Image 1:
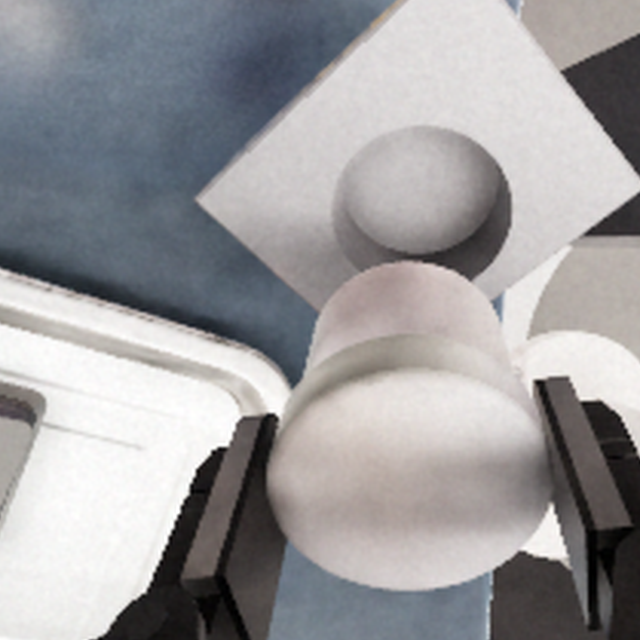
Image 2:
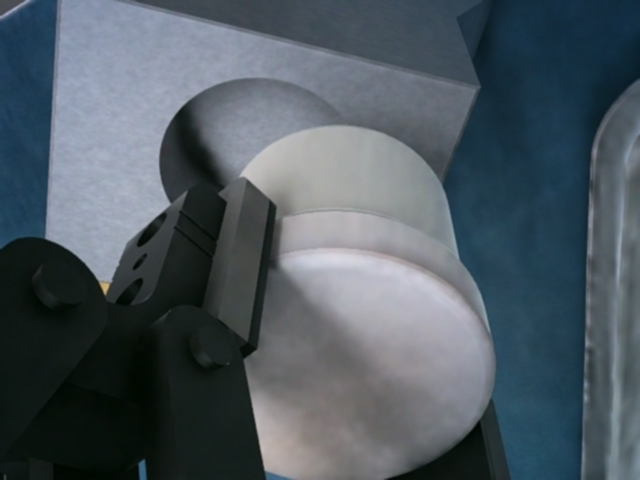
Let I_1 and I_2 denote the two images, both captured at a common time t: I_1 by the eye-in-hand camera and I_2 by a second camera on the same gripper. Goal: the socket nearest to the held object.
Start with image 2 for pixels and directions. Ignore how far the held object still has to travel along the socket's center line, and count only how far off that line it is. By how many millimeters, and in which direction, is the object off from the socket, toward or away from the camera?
10.3 mm toward the camera
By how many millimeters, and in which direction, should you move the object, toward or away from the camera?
10.3 mm away from the camera
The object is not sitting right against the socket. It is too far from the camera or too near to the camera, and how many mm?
Too near to the camera, by 10.3 mm.
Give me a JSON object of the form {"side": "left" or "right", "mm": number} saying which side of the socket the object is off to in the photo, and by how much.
{"side": "right", "mm": 18.9}
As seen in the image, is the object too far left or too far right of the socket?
Too far right
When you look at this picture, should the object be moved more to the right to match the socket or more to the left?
left
